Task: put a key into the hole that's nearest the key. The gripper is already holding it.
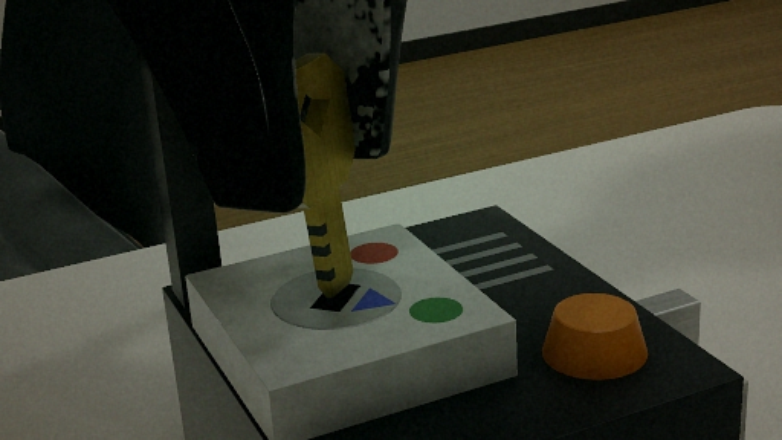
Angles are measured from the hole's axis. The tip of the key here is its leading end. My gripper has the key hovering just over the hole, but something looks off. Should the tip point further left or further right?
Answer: Further left.

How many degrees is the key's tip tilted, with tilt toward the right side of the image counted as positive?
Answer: 5°

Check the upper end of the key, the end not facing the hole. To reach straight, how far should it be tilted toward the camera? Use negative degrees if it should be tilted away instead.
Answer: 2°

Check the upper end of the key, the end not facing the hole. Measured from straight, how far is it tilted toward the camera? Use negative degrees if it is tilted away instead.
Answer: -2°

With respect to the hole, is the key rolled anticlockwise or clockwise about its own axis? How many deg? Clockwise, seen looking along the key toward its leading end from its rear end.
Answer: clockwise, 8 deg

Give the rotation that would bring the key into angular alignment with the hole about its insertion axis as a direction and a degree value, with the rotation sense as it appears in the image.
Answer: anticlockwise 8 deg

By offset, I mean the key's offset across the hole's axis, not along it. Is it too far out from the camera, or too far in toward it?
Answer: Too far out from the camera, 2.2 mm.

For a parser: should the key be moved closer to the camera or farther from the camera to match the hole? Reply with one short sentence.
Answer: It should be moved closer to the camera.

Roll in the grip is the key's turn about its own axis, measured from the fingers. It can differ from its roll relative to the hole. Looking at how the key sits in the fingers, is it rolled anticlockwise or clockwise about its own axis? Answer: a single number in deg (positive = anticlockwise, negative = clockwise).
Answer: 3
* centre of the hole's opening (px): [336, 296]
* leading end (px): [338, 290]
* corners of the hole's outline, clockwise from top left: [333, 283], [358, 286], [338, 310], [313, 307]
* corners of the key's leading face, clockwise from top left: [322, 298], [342, 281], [353, 282], [333, 299]
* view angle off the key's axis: 65 deg
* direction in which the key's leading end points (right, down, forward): [0.15, 0.91, 0.38]
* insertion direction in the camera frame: [0.06, 0.91, 0.41]

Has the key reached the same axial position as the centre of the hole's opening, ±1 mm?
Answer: yes
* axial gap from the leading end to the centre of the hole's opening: 0.4 mm
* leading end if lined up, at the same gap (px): [335, 295]
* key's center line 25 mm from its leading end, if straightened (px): [329, 190]
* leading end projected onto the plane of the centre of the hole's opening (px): [338, 292]
